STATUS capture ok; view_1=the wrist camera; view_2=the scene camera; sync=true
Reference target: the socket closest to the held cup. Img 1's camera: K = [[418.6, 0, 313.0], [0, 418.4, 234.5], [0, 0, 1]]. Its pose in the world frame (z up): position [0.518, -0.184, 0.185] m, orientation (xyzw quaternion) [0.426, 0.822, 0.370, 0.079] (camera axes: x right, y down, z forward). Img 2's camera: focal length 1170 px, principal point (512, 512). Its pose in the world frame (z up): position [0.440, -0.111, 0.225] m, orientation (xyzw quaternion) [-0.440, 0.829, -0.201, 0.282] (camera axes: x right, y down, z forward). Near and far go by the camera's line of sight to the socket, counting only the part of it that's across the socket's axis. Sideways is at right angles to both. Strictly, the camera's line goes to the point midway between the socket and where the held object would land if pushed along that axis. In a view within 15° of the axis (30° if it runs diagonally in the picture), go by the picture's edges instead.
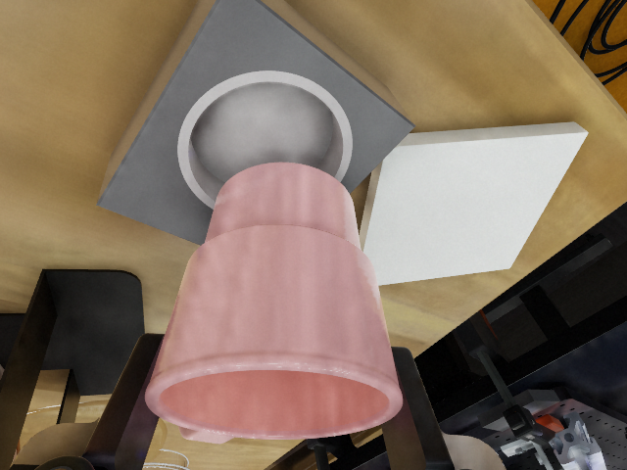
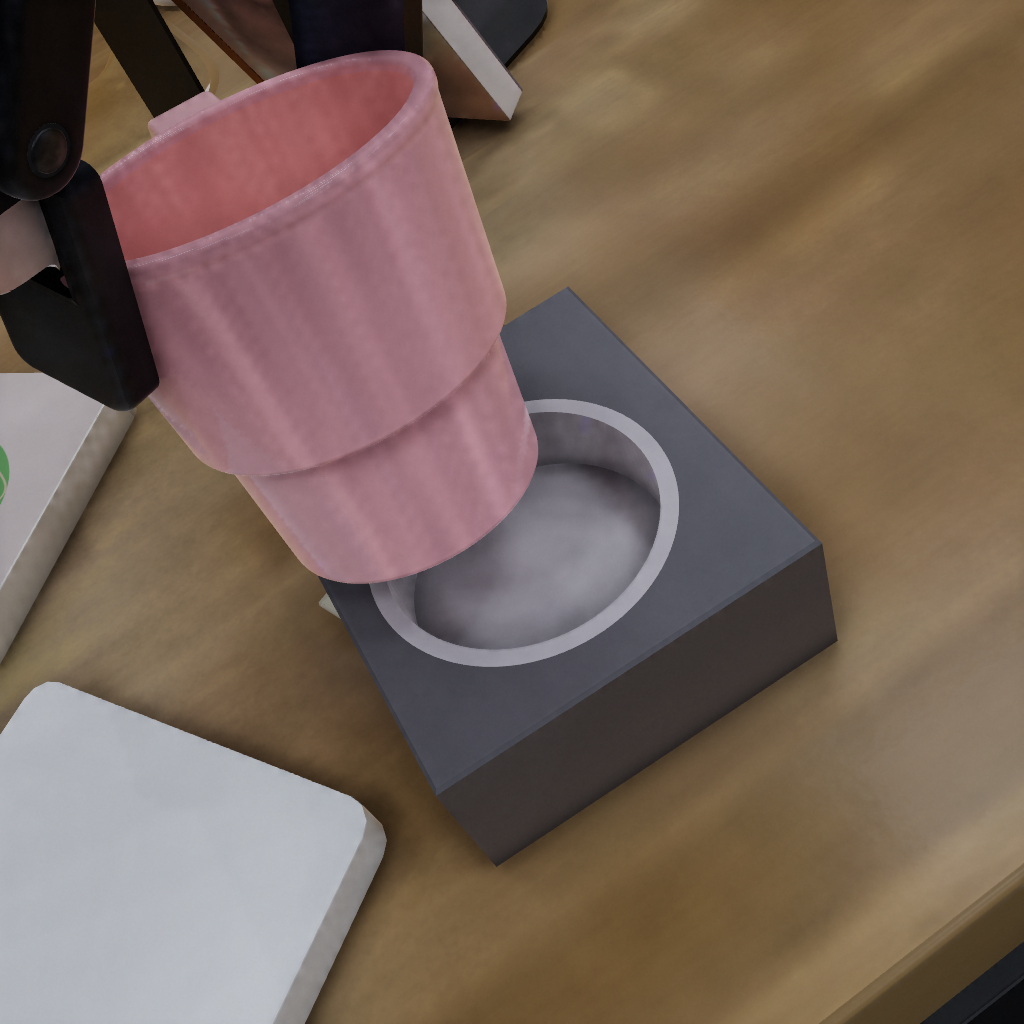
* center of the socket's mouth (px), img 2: (517, 522)
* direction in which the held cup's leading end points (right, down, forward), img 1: [-0.01, -0.79, 0.61]
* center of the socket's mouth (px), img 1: (268, 157)

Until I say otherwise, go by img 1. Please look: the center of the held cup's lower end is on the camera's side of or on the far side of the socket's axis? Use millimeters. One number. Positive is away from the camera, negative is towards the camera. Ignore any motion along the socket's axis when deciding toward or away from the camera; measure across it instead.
16

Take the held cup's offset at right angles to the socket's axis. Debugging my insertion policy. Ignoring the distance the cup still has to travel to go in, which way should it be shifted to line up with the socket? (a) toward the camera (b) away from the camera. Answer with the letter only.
a
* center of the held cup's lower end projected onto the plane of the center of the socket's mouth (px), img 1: (281, 192)
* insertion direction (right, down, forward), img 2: [0.29, 0.58, 0.76]
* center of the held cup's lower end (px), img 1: (285, 211)

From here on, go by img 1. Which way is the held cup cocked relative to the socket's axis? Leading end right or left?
right
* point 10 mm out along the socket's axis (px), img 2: (501, 489)
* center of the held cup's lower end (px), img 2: (415, 490)
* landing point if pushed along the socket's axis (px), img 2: (436, 526)

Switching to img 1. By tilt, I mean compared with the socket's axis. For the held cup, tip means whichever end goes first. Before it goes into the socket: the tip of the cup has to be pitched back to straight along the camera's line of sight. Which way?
Away from the lens

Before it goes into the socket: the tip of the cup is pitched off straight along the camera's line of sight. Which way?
Toward the lens
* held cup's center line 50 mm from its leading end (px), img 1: (278, 351)
